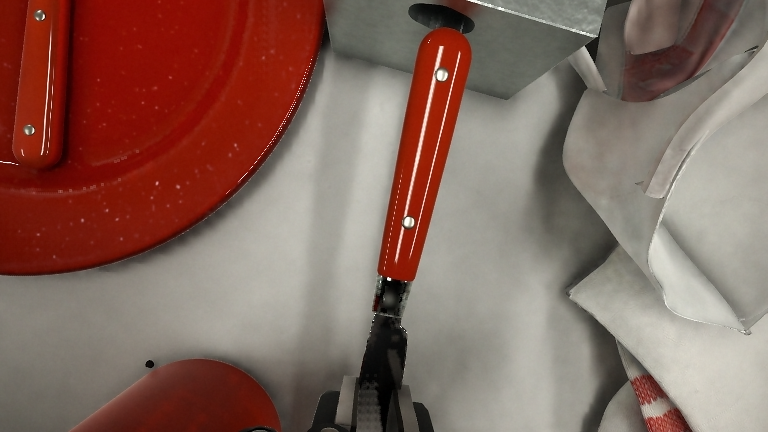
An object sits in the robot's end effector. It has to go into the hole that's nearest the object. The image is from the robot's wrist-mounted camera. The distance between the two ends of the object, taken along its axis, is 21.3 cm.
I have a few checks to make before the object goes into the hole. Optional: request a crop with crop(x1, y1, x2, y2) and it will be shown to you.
crop(300, 0, 620, 320)
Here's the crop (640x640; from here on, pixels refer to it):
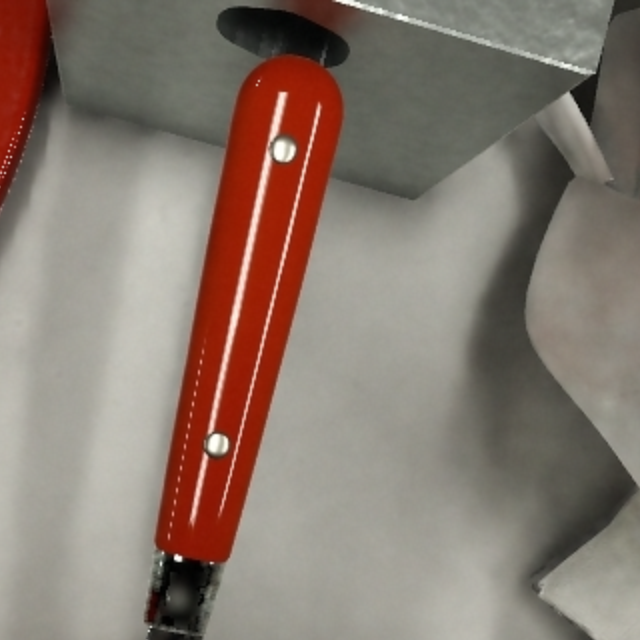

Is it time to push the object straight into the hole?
Not yet. Swing the object's tail end 5° closer to the camera, pivoting on its leading end. Shift the object 3.8 mm left. Then push it straight in.

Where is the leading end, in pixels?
(300, 58)

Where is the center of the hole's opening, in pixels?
(282, 38)

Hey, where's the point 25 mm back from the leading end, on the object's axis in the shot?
(267, 205)

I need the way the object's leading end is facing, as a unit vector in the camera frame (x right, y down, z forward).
[0.21, -0.97, -0.10]

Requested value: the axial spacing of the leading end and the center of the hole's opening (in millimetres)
2.5

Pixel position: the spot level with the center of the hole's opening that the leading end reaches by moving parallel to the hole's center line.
(304, 44)
